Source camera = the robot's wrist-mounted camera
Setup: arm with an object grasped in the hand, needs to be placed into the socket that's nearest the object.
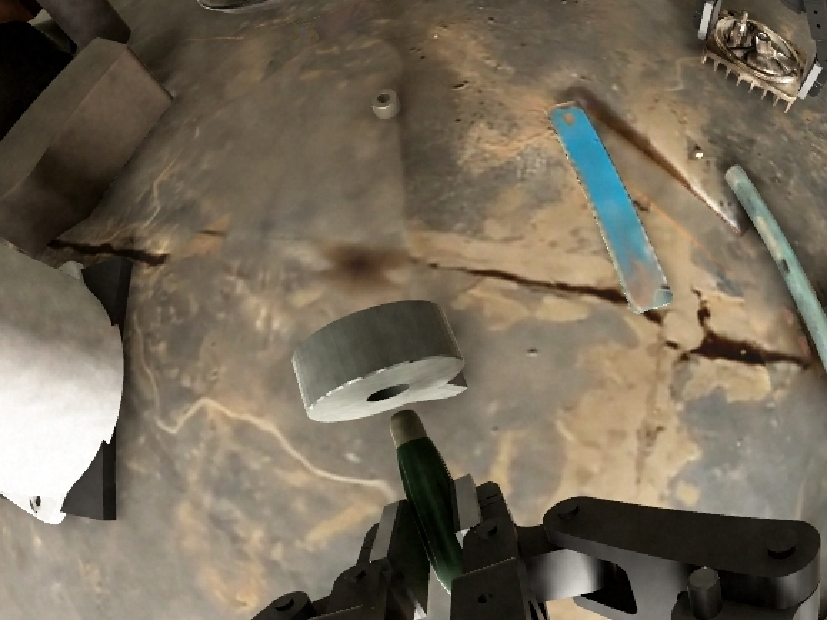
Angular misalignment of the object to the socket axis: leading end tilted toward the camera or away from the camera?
away

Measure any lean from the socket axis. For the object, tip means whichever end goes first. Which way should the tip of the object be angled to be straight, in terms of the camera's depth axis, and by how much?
Toward the camera, 9°

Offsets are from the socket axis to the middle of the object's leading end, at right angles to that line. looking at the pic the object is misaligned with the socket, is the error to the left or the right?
to the right

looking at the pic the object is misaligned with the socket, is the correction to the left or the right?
to the left
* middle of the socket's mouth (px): [387, 393]
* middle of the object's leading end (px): [401, 412]
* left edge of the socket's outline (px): [366, 400]
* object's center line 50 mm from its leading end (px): [452, 548]
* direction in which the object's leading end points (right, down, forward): [-0.32, -0.77, 0.55]
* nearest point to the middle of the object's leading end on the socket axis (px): [395, 413]
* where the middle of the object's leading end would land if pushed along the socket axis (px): [393, 392]
